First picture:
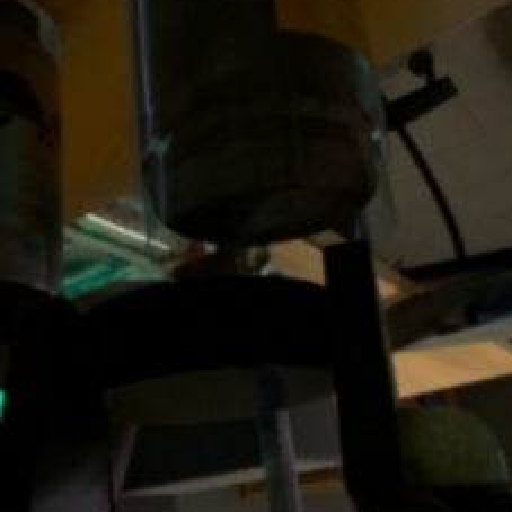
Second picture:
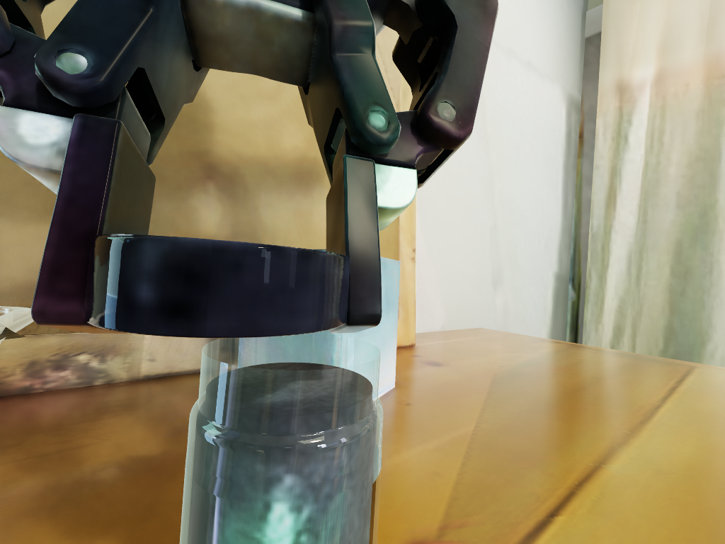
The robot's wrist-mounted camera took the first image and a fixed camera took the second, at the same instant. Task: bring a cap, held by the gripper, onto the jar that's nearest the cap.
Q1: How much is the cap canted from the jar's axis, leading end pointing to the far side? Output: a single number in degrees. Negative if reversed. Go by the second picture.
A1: 1
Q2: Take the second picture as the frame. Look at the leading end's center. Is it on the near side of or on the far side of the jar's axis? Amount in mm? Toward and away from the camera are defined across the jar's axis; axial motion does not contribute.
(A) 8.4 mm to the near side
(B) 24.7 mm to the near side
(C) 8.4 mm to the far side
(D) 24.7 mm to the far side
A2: A
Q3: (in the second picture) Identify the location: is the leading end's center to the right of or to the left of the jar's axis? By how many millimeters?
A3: Left, 13.2 mm
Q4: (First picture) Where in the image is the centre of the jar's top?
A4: (266, 199)
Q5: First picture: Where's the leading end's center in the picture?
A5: (210, 322)
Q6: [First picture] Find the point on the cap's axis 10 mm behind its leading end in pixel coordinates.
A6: (216, 381)
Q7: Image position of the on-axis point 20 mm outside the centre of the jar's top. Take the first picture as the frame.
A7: (281, 316)
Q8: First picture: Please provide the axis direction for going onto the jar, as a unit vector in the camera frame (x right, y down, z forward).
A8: [-0.11, -0.92, 0.37]
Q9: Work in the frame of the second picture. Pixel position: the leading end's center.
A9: (233, 315)
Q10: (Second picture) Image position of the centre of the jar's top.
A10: (293, 382)
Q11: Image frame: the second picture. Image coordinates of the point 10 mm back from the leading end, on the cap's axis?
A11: (236, 264)
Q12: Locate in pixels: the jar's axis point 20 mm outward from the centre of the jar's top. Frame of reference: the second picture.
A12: (299, 296)
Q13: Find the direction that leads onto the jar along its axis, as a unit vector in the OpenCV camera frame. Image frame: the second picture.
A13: [-0.06, 1.00, -0.03]
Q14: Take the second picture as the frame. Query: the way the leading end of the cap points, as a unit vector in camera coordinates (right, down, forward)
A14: [-0.06, 1.00, -0.01]
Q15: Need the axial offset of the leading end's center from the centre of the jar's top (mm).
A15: 16.1 mm
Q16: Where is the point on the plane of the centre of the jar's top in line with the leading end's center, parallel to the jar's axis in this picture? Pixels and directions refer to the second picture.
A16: (227, 398)
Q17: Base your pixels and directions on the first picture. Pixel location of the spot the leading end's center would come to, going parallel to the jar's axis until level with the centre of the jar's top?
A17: (202, 235)
